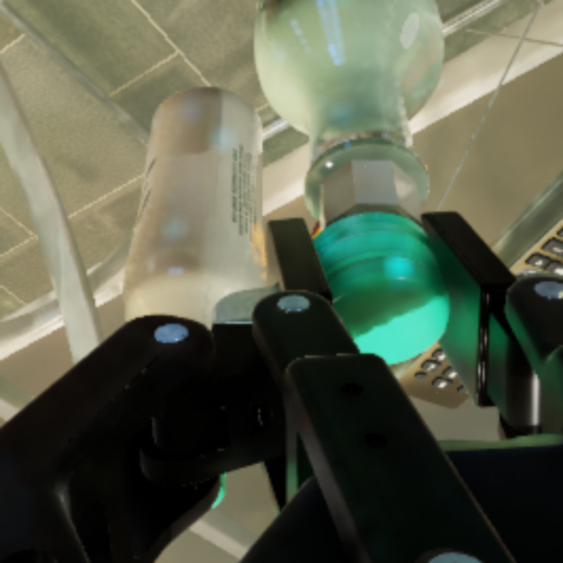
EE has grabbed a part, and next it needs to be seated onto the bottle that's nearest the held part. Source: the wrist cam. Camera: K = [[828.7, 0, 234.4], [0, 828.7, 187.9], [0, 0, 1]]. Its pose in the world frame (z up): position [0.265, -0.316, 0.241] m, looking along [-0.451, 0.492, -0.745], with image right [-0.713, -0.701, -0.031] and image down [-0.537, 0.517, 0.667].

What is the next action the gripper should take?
Tilt the part's back end 5° left, pivoting on its leading end. Shift the part 2 mm right. Then guide it straight on.

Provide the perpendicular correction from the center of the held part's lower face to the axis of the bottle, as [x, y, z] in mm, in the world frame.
[-0.8, -1.6, 0.0]

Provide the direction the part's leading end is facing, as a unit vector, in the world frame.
[0.05, 0.08, -1.00]

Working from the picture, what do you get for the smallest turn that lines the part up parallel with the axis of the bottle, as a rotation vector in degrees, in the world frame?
[-4, 3, 0]

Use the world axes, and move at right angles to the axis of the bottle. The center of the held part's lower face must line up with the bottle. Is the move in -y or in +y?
-y

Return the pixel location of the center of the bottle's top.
(372, 239)

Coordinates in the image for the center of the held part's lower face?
(366, 260)

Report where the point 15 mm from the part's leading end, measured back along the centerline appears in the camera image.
(380, 319)

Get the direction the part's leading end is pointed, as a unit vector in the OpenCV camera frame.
[-0.06, -0.65, 0.76]

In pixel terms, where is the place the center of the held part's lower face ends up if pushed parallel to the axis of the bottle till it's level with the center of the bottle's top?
(363, 241)
